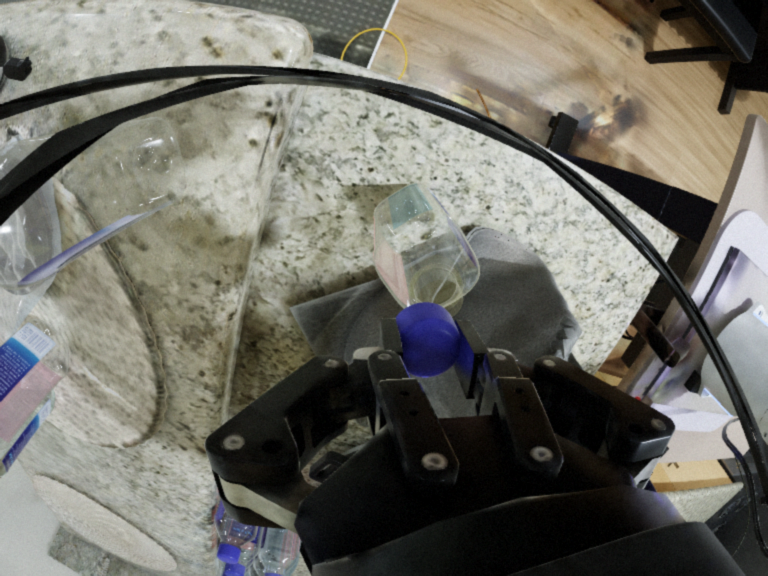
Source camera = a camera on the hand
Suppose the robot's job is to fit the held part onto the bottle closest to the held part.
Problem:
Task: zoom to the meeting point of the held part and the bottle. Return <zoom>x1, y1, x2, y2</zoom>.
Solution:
<zoom>320, 240, 470, 390</zoom>
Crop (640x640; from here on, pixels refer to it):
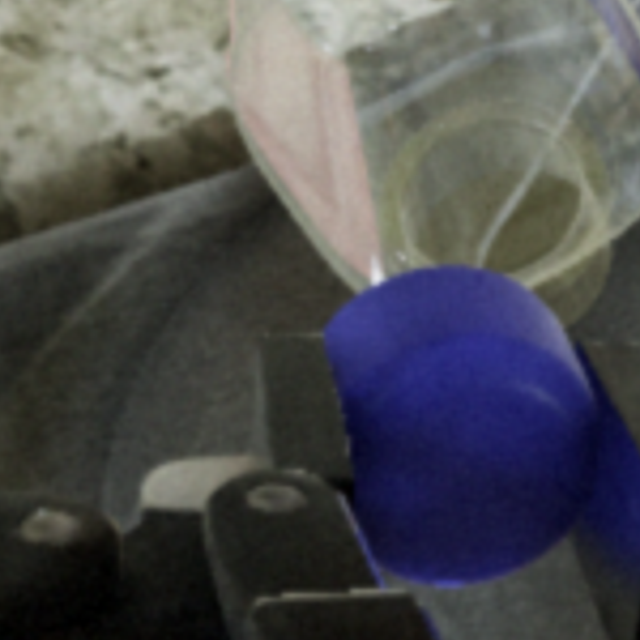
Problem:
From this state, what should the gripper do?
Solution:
Swing the held part's back end 3.5° left and 3.5° farther from the camera, pivoting on its leading end. Move the held part 12.4 mm right. Then push it straight on.
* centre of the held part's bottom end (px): [438, 389]
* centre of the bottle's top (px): [512, 261]
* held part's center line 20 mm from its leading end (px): [468, 483]
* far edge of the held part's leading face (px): [469, 498]
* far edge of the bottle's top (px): [533, 344]
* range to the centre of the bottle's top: 19.5 cm
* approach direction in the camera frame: [-0.02, -0.44, 0.90]
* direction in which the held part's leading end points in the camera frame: [-0.06, -0.37, 0.93]
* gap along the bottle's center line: 22.7 mm
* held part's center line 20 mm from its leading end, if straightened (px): [459, 495]
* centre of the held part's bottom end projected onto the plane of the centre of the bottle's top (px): [418, 291]
